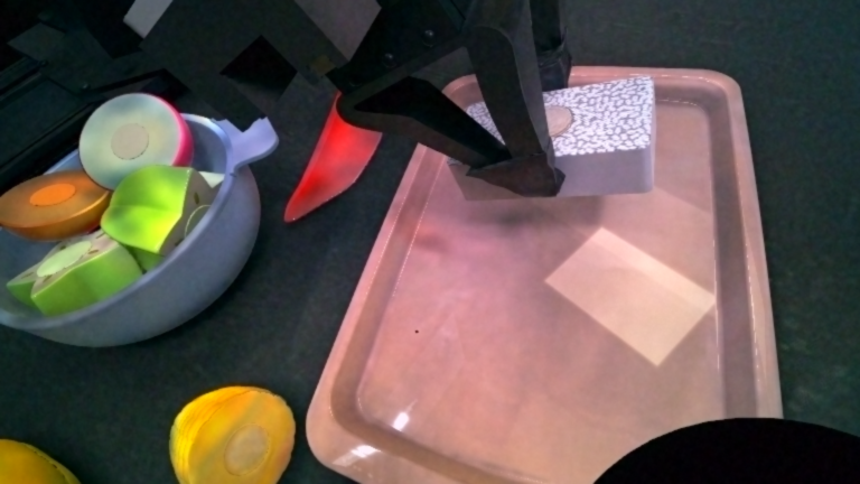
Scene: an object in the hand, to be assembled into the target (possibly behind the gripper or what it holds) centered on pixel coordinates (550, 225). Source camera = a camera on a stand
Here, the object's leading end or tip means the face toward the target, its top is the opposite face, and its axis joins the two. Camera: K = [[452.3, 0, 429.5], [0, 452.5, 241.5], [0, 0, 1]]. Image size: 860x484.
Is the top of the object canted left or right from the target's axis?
left

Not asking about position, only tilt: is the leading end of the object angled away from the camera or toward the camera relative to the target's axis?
toward

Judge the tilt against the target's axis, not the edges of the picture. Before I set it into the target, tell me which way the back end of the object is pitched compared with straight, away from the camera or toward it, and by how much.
Away from the camera by 2°

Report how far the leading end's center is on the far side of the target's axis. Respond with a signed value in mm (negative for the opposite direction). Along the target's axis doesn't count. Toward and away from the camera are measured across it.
12.8

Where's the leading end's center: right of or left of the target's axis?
right

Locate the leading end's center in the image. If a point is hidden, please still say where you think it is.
[555, 163]

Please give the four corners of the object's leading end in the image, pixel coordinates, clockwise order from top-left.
[483, 141], [656, 121], [653, 193], [463, 202]

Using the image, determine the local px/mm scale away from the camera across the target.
1.9

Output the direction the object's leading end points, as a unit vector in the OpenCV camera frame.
[0.39, 0.59, 0.71]

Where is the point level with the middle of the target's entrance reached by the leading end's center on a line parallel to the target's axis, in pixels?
[556, 202]

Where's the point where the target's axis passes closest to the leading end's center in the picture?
[549, 188]
